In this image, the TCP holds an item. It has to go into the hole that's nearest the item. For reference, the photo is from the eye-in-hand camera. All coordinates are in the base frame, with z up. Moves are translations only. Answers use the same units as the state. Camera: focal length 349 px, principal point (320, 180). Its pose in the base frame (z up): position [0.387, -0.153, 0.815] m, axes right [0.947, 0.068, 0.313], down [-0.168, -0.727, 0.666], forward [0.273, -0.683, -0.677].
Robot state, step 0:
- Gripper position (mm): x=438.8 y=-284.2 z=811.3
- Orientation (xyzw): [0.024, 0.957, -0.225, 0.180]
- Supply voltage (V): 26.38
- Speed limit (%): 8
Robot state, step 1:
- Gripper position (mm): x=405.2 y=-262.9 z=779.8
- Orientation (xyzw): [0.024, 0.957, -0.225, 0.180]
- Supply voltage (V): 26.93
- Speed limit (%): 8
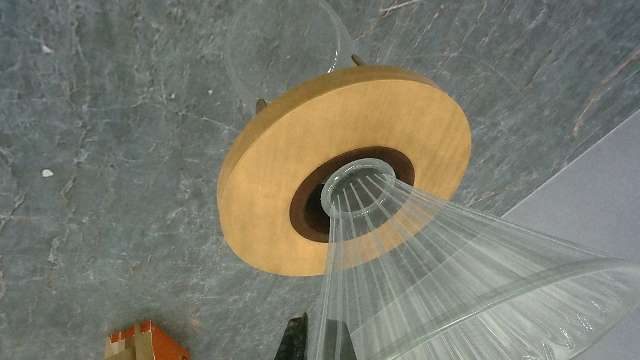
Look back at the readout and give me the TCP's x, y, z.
x=405.2 y=-262.9 z=779.8
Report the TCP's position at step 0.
x=438.8 y=-284.2 z=811.3
